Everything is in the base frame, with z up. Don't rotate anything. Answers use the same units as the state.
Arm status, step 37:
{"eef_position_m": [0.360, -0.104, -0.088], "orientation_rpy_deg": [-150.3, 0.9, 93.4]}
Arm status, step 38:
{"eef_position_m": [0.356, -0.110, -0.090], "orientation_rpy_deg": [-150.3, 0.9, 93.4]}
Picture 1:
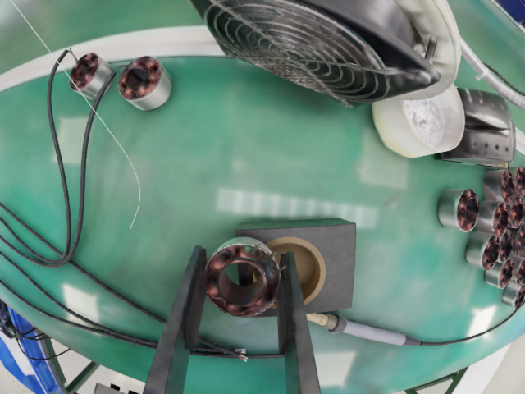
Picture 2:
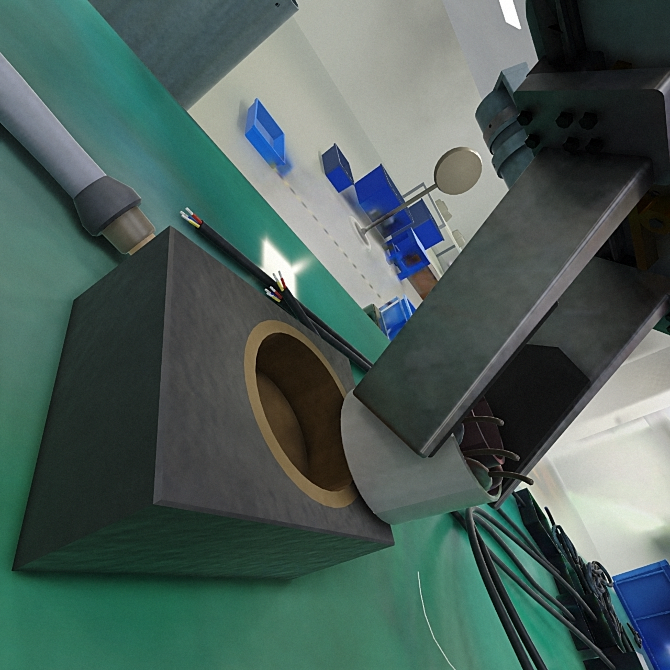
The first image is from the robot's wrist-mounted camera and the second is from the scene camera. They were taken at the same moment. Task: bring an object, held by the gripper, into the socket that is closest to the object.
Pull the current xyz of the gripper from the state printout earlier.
[0.356, -0.110, -0.090]
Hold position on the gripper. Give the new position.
[0.356, -0.110, -0.090]
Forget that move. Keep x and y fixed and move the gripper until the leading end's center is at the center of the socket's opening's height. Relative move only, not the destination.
[0.000, 0.000, -0.004]
